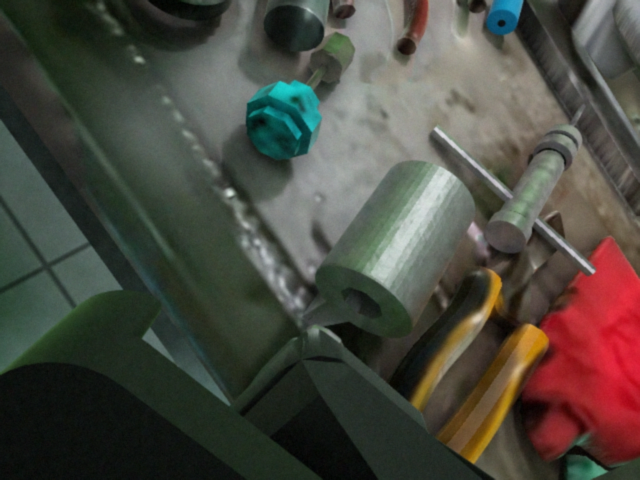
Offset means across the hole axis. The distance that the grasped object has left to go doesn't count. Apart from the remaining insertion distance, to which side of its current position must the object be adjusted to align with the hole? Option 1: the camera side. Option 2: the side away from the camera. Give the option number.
2
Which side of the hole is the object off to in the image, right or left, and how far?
Left, 3 mm
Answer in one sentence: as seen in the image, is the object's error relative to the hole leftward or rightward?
Its error is leftward.
